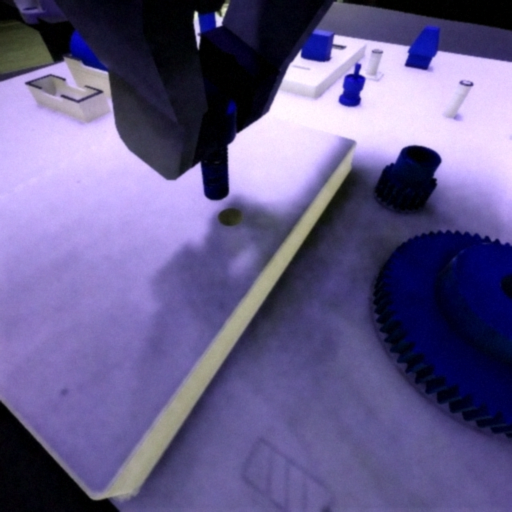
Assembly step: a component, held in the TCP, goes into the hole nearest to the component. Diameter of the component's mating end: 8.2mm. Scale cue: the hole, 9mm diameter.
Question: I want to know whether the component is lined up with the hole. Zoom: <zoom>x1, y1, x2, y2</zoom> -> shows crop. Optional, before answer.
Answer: <zoom>160, 130, 290, 260</zoom>
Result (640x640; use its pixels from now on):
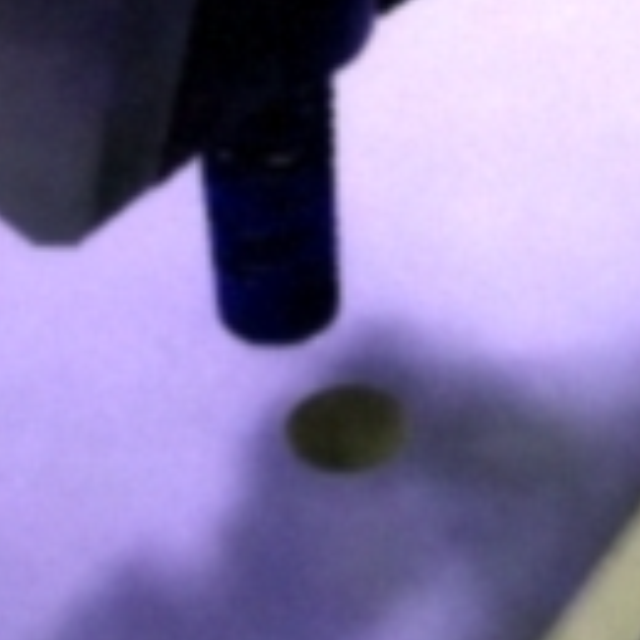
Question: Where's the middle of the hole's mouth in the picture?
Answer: (347, 426)
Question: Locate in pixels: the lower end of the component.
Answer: (279, 310)
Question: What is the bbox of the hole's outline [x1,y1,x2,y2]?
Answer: [286, 384, 409, 470]
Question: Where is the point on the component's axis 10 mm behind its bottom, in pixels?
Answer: (269, 183)
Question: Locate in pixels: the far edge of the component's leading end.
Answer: (275, 270)
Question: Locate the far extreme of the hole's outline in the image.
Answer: (341, 384)
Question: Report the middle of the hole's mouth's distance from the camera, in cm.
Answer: 9.5 cm
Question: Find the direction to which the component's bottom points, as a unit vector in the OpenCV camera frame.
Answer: [-0.06, 0.59, 0.81]
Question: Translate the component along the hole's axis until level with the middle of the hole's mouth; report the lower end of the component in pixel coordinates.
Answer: (294, 409)
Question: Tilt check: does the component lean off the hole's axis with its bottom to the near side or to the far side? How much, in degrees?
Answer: far side, 2°
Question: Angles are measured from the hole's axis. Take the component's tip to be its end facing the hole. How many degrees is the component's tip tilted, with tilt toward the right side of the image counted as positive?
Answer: -3°
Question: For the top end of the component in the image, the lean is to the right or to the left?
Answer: right
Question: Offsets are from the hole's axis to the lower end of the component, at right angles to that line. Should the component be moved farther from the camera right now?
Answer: No
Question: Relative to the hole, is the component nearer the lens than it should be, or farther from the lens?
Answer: Farther
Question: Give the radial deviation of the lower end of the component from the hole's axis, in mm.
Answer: 4 mm
